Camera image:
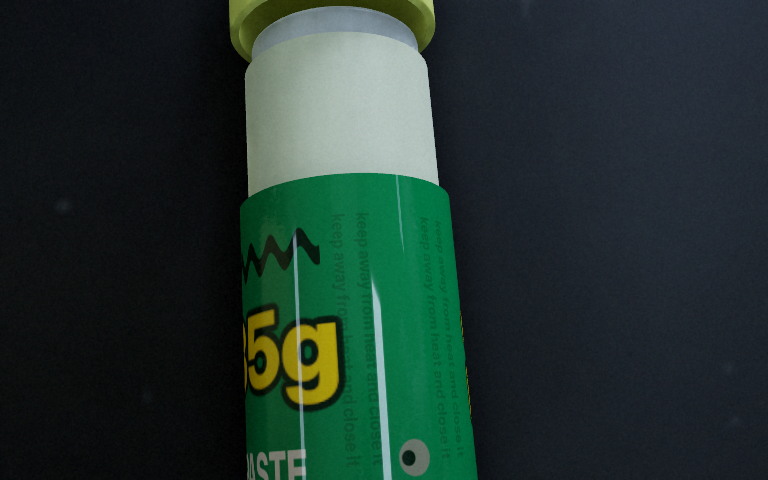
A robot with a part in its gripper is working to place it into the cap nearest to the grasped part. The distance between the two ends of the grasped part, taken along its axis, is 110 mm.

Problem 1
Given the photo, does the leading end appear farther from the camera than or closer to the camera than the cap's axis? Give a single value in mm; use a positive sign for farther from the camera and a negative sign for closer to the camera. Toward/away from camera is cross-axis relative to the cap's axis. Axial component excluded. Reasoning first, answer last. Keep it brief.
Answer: Leading end at (335, 49), cap at (333, 37)
Gap along the axis ≈ 0.9 mm
Pushed straight in, it lands at (334, 43)
Its miss has a component of 6.7 px farther from the camera
Scale that way ≈ 3.28 px/mm
Offset = 6.7 / 3.28 = 2.0 mm
Final answer: +2.0
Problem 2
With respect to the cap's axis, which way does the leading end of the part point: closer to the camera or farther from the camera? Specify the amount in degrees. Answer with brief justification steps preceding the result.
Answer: If it were straight, the part would be seen about 62° from end-on
It's seen about 61° from end-on
Its tail end leans 62 - 61 = 1° closer to the camera, so its leading end points farther from the camera
Final answer: Farther, 1°
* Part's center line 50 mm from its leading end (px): (356, 385)
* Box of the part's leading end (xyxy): [251, 3, 417, 86]
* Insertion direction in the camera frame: [-0.08, -0.97, 0.23]
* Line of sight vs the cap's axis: 62°
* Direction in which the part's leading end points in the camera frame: [-0.07, -0.96, 0.25]
